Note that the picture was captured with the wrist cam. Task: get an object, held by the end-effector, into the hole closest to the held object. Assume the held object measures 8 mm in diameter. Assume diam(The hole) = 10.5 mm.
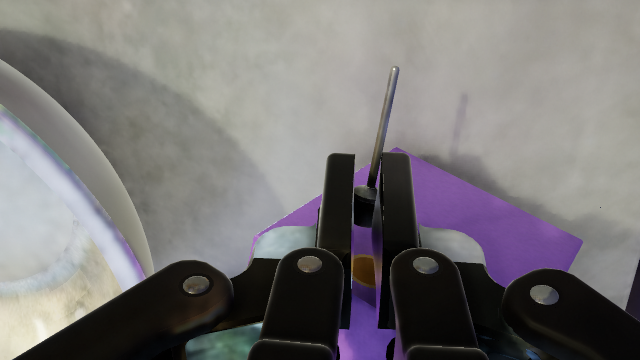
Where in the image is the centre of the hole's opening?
x=370, y=271
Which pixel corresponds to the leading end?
x=363, y=222
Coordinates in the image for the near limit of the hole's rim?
x=366, y=283
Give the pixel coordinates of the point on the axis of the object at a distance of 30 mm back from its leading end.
x=388, y=102
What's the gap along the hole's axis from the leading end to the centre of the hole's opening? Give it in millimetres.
10 mm
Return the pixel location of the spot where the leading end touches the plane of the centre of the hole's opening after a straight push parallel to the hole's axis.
x=352, y=255
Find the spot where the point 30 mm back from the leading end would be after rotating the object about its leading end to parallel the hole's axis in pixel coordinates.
x=399, y=111
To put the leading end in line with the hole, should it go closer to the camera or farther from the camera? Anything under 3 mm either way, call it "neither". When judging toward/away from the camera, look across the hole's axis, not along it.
Closer
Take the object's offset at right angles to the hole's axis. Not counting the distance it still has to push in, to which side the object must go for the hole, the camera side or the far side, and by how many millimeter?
To the camera side, 4 mm.
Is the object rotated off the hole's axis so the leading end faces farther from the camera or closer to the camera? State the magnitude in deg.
Closer, 8°
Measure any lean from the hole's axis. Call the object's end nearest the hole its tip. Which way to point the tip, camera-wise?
Away from the camera.
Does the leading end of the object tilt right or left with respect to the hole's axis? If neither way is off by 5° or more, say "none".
Right
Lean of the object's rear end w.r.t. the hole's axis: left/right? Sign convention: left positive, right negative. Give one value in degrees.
6
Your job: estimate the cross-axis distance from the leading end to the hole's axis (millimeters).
6 mm
